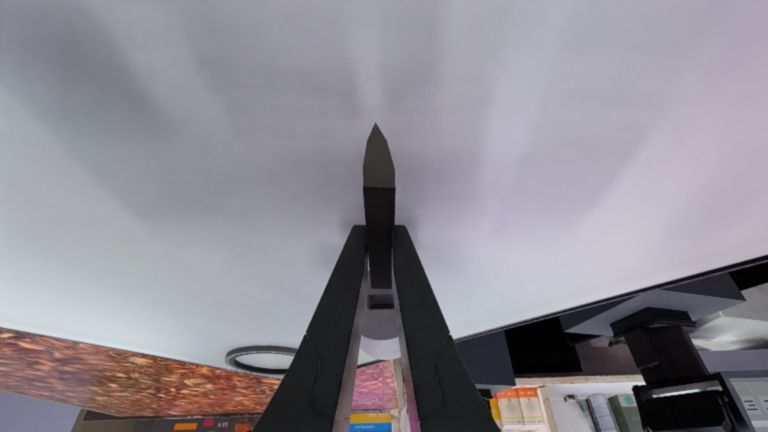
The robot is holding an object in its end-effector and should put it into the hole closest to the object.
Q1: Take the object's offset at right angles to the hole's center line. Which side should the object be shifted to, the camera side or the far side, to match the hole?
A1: The far side, 4.5 mm.

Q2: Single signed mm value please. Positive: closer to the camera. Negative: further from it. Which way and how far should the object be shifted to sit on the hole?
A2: -4.5

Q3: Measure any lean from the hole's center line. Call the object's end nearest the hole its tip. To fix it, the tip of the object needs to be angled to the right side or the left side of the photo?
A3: It needs to be angled to the right side.

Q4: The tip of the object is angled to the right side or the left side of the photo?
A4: It is angled to the left side.

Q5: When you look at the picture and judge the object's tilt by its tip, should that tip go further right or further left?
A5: The tip should go further right.

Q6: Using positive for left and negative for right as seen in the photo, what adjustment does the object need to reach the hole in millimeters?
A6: +0.8 mm

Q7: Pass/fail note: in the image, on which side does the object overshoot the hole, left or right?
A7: Right
